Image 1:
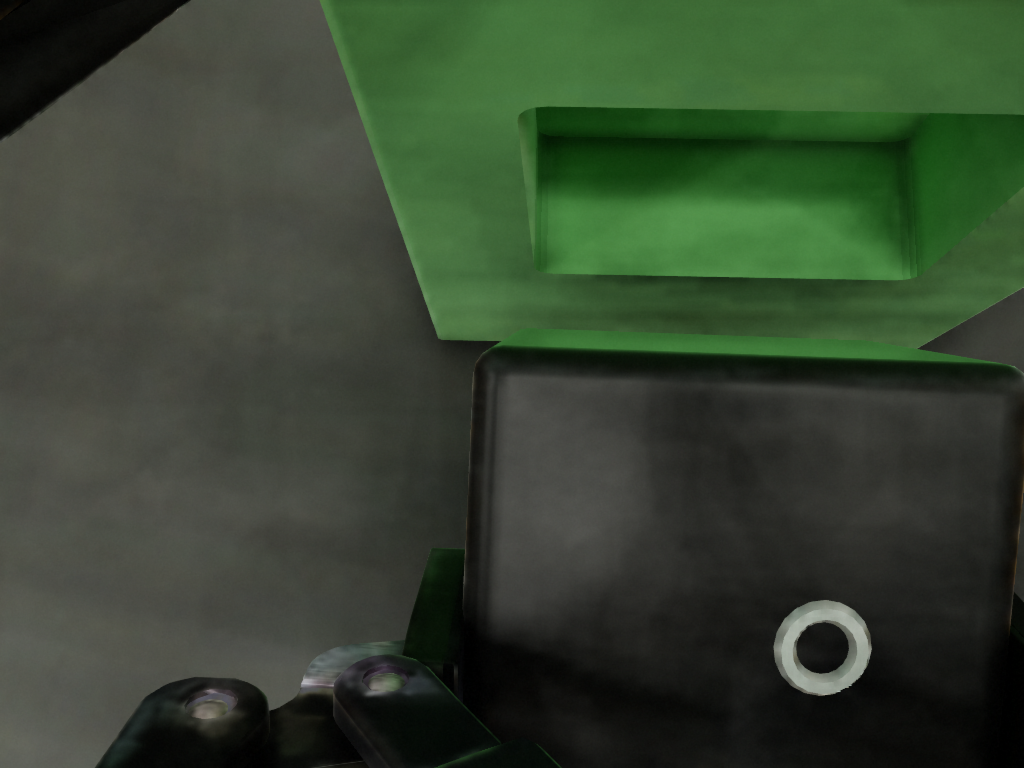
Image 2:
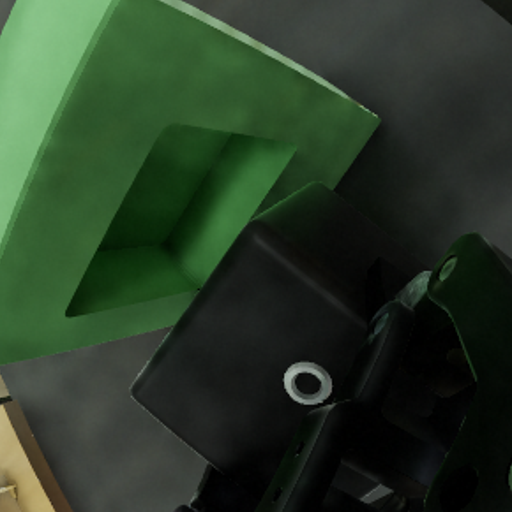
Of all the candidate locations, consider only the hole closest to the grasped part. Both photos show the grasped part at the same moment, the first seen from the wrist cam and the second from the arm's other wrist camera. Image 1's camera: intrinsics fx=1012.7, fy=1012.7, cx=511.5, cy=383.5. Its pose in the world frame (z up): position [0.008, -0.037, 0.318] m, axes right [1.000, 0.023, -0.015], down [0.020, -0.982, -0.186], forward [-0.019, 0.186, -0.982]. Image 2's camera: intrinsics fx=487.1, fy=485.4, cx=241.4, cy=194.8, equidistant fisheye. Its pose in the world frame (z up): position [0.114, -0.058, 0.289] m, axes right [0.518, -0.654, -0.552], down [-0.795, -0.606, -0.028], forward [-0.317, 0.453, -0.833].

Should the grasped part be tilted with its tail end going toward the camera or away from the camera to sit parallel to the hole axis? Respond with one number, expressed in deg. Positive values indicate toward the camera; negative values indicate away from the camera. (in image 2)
15
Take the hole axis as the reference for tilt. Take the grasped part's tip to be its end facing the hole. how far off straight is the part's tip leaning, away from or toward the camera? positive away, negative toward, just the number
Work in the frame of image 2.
-15°
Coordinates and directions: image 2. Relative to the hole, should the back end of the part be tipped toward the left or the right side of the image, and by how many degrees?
Toward the left side, 7 degrees
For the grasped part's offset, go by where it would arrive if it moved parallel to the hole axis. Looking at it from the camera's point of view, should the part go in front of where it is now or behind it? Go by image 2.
front
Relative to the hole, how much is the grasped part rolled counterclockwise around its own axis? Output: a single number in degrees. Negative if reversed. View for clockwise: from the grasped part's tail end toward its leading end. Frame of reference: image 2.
0
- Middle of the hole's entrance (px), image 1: x=757, y=212
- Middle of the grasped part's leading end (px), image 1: x=719, y=342
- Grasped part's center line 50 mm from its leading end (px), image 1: x=703, y=638
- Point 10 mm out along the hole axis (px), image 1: x=759, y=270
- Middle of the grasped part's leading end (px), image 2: x=227, y=277
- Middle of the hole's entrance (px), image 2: x=188, y=226
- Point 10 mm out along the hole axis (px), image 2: x=206, y=245
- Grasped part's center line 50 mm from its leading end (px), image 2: x=343, y=369
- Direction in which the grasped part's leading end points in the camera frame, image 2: [-0.77, -0.60, 0.20]
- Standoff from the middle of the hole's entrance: 20.8 mm
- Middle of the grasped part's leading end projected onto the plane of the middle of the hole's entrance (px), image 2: x=190, y=237
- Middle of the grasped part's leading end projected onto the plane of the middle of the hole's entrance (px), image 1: x=717, y=221
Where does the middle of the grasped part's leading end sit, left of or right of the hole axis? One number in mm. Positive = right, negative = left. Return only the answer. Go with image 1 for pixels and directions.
-6.5
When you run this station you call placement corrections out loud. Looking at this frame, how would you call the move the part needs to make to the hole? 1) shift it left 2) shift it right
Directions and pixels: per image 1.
2
